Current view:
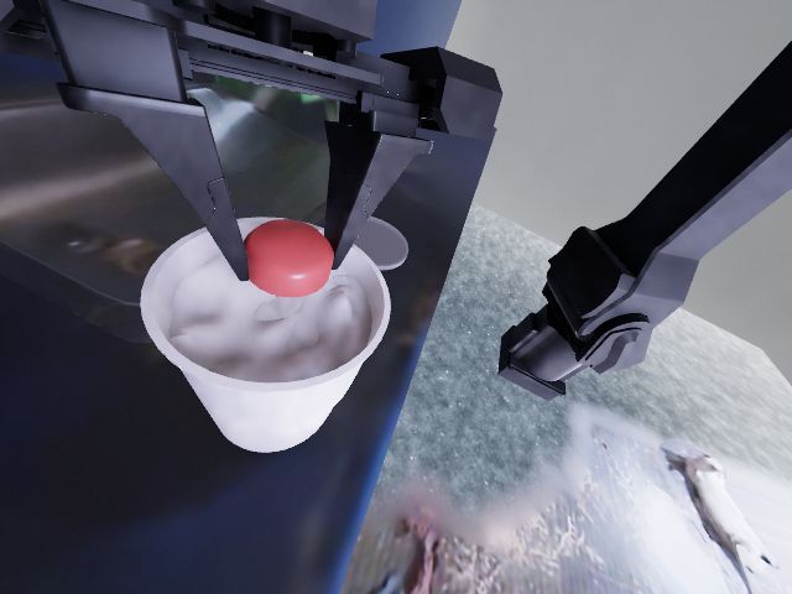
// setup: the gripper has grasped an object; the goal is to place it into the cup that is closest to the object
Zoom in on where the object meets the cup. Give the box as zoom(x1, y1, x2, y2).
zoom(50, 30, 470, 450)
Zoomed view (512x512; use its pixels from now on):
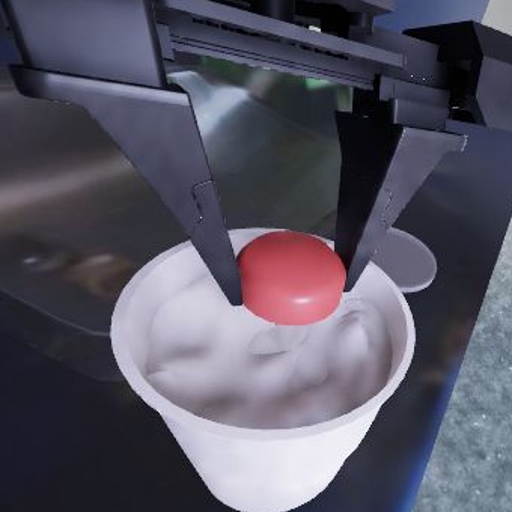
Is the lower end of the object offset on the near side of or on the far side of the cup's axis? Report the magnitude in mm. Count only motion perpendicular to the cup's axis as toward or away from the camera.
Far side, 9.8 mm
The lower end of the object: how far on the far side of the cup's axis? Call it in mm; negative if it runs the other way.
9.8
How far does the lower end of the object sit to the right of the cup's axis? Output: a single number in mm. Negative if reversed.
1.3
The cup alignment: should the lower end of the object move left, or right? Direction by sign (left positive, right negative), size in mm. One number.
1.3
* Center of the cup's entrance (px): [287, 310]
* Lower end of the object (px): [292, 288]
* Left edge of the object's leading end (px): [237, 282]
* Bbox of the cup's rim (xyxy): [125, 232, 407, 429]
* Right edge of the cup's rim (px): [406, 319]
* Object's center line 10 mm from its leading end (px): [293, 270]
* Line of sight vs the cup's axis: 43°
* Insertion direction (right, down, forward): [-0.32, 0.64, 0.69]
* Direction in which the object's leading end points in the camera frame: [-0.32, 0.63, 0.71]
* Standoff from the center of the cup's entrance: 3.6 mm
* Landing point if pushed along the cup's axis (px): [291, 294]
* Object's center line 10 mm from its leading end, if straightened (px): [293, 270]
